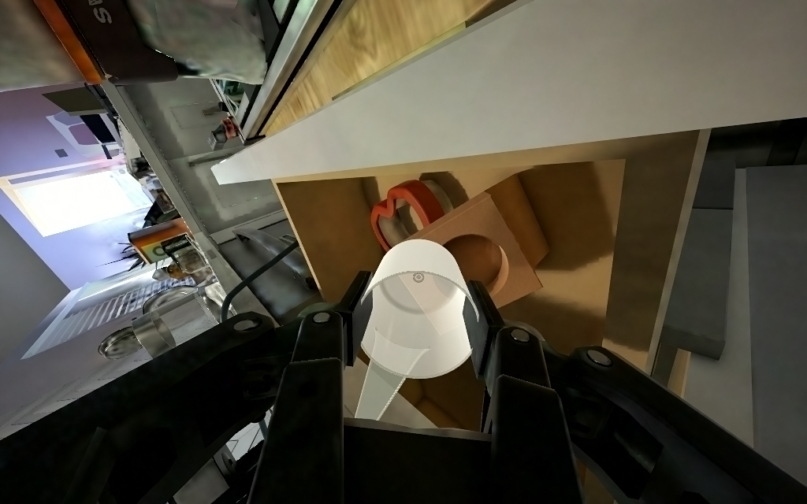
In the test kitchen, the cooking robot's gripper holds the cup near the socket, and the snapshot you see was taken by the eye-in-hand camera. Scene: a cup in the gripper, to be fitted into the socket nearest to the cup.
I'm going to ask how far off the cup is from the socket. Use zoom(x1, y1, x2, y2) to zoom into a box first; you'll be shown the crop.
zoom(260, 120, 570, 430)
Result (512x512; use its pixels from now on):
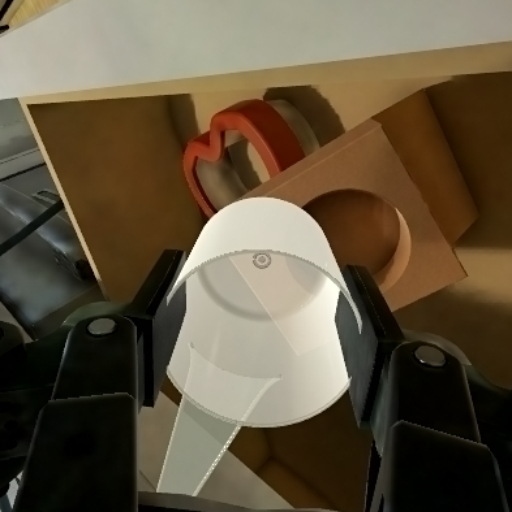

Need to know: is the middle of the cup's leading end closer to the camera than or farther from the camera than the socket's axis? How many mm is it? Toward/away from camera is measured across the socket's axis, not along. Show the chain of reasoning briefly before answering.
Leading end at (261,259), socket at (346,248)
Gap along the axis ≈ 23.9 mm
Pushed straight in, it lands at (266,234)
Its miss has a component of 18.4 px closer to the camera
Scale that way ≈ 2.43 px/mm
Offset = 18.4 / 2.43 = 7.6 mm
=> Closer, 7.6 mm

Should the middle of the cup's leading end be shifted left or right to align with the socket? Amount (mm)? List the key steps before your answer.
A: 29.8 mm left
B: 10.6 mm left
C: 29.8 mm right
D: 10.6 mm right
Leading end at (261,259), socket at (346,248)
Gap along the axis ≈ 23.9 mm
Pushed straight in, it lands at (266,234)
Its miss has a component of 78.5 px left
Scale that way ≈ 2.63 px/mm
Offset = 78.5 / 2.63 = 29.8 mm
=> C
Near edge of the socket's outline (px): (343,189)
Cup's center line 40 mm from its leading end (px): (259,324)
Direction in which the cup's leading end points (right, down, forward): [0.07, -0.31, 0.95]
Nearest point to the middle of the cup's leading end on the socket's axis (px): (354,275)
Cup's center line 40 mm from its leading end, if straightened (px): (250,323)
